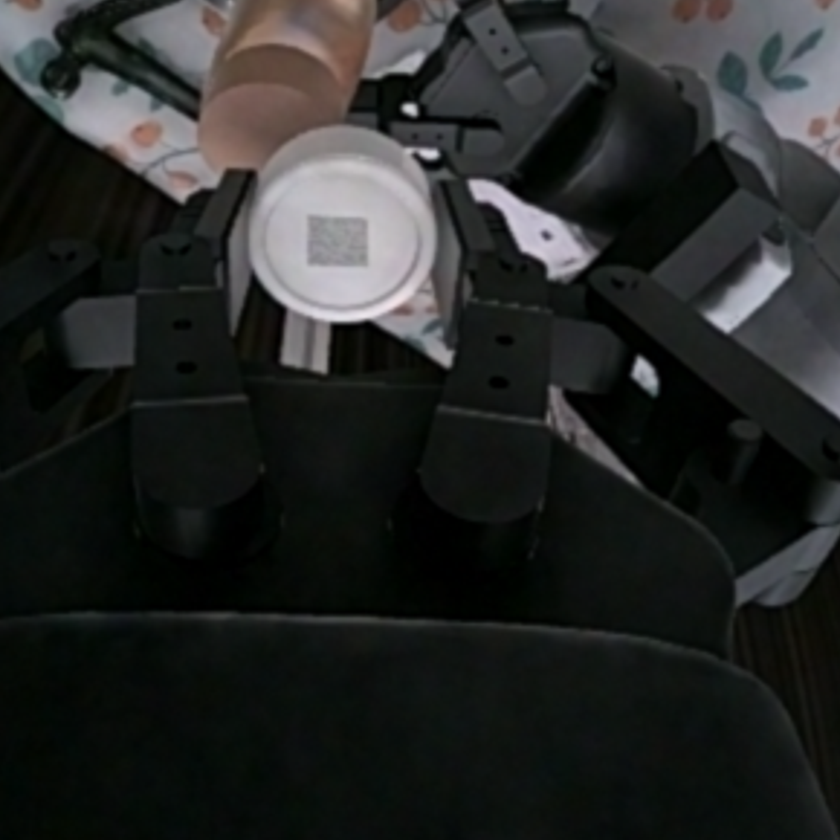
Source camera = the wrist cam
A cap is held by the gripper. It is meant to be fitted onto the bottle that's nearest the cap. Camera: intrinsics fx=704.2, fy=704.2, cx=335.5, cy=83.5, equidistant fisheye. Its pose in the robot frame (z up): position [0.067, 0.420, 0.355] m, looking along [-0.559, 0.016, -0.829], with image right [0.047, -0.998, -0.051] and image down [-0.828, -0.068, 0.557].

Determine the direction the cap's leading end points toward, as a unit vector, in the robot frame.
[-0.32, 0.01, -0.95]
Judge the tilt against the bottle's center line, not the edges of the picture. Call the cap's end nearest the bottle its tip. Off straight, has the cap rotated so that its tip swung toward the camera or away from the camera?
Away from the camera
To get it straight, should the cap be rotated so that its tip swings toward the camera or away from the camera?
Toward the camera
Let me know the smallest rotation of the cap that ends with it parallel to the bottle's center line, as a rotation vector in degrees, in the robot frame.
[-1, -19, 0]
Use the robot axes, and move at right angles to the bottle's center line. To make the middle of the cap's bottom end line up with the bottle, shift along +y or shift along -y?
+y
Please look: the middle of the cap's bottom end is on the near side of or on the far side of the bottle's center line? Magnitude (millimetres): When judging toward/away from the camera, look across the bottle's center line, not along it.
2.3 mm to the far side
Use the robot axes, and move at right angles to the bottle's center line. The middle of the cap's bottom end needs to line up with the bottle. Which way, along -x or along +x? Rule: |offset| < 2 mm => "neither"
+x
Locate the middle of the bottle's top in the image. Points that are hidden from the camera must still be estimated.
[267, 144]
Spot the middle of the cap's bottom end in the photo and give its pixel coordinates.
[342, 208]
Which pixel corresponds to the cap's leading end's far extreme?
[330, 283]
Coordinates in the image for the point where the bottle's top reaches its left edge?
[195, 134]
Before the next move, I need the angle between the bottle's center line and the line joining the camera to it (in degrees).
40
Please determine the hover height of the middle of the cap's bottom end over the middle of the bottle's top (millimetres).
17.0
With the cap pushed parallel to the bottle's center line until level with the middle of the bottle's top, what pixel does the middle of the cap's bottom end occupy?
[345, 161]
